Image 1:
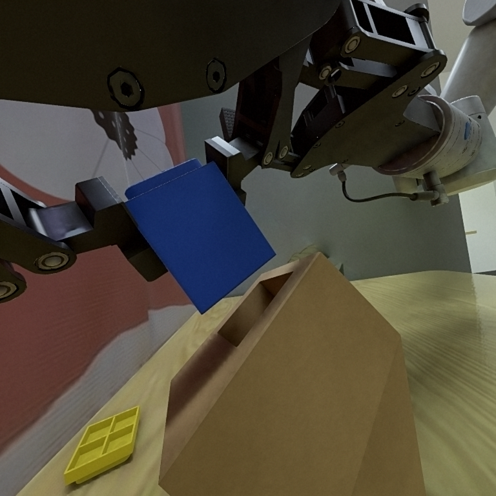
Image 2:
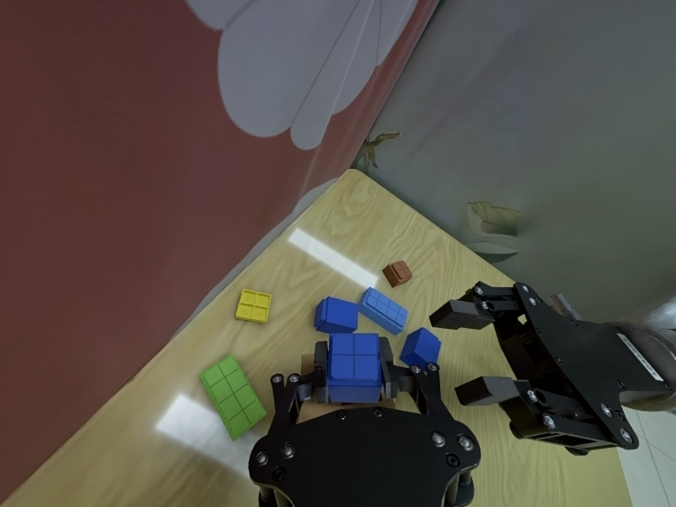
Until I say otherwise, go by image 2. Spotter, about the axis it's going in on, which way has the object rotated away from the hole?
Clockwise
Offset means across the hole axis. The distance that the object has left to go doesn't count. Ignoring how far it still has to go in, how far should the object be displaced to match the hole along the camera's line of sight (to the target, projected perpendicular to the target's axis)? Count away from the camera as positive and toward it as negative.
+4 mm
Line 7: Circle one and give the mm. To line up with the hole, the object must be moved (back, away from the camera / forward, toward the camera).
Back, away from the camera, 4 mm
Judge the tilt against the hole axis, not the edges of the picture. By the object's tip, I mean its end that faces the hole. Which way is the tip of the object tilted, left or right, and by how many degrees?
Left, 6 degrees
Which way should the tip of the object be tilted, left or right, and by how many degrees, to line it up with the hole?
Right, 6 degrees
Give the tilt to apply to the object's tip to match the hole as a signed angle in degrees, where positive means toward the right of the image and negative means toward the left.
+6°
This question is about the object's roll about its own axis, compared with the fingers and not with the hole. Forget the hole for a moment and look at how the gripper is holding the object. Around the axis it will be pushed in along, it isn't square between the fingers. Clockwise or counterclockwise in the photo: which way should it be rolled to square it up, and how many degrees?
counterclockwise, 5 degrees
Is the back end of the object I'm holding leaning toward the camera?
Yes.
